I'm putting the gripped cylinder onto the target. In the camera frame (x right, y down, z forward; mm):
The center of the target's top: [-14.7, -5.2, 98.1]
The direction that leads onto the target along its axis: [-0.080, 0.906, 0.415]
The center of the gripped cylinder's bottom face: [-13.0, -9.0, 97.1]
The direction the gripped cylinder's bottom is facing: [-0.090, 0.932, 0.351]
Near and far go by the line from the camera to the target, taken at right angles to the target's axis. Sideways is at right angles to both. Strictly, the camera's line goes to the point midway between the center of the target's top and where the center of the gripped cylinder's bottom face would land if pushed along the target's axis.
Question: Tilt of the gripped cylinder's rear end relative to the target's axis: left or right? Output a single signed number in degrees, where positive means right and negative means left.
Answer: 1

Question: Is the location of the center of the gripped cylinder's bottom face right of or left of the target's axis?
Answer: Right

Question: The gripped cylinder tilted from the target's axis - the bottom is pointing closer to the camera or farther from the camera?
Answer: Closer

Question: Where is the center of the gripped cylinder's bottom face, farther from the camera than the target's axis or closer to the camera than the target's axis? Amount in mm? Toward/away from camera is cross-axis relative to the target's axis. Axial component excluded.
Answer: 0.5 mm farther
